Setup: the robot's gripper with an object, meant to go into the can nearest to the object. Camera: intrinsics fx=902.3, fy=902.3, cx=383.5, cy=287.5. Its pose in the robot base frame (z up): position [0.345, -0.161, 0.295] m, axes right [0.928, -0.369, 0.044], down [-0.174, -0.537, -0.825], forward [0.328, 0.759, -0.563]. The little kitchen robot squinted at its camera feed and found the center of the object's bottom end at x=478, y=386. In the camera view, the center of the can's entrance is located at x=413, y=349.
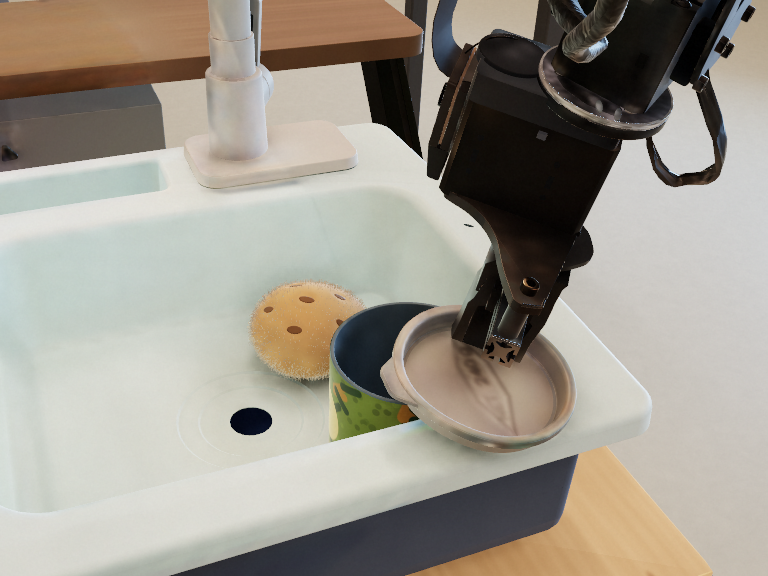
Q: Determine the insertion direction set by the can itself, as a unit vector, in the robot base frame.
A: [0.00, 0.00, -1.00]
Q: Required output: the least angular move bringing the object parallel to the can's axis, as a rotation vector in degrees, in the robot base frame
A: [-10, -8, 0]
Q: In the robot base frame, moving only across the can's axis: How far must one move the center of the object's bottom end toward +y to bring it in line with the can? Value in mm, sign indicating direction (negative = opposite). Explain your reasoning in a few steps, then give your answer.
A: Move to the right ≈ -24.9 mm, along [0.88, -0.48, 0.00]
Move further from the camera ≈ 26.3 mm, along [0.48, 0.88, 0.00]
y: -24.9 × -0.48 + 26.3 × 0.88 = 35.1 mm
Answer: 35.1
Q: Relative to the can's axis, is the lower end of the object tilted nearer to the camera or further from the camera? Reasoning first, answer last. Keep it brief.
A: Lower end at x=478, y=386
10 mm back along its center line: x=486, y=367
If it were straight, that would be at x=481, y=364
The difference has a component of 1.6 px nearer to the camera
At about 1.83 px/mm, that's 1.6 / 1.83 = 0.9 mm
Its rear end leans asin(0.9 / 10) = 5° that way, so its lower end points further from the camera
Answer: further
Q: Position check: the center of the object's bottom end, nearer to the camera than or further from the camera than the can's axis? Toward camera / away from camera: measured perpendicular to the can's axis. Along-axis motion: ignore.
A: nearer
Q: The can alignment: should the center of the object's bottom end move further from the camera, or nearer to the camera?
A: further
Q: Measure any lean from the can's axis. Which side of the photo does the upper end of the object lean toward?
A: The right.
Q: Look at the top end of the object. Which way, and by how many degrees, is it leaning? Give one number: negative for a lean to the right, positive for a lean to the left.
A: -12°
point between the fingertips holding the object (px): x=493, y=330
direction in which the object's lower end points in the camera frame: [-0.23, 0.74, 0.64]
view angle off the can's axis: 52 degrees
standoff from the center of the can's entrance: 7.3 mm
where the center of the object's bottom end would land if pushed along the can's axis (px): x=475, y=402
